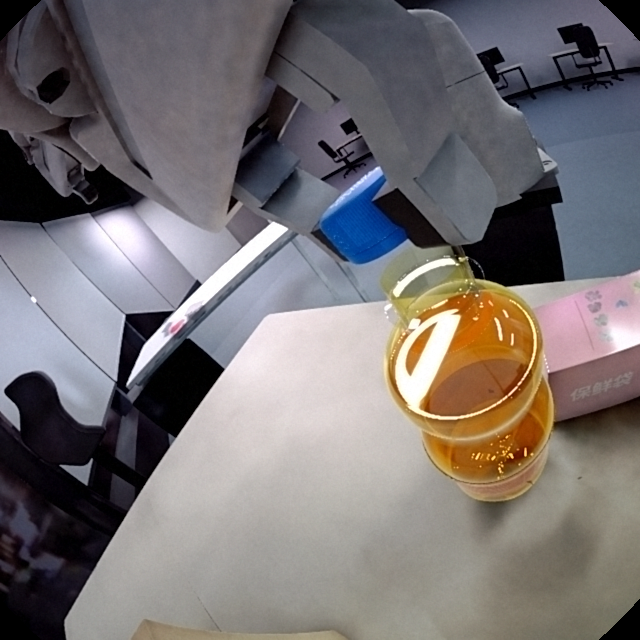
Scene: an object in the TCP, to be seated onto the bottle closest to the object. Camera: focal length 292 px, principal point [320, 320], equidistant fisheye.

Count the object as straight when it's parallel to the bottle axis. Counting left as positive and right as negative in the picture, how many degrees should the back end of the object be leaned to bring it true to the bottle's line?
-8°
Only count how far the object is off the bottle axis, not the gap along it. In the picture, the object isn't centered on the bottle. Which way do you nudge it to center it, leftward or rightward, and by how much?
Rightward, 2 mm
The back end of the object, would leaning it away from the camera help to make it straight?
No
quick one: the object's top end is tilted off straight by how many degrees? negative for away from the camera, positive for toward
-5°
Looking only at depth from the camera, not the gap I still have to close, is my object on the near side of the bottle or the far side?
It's on the far side.
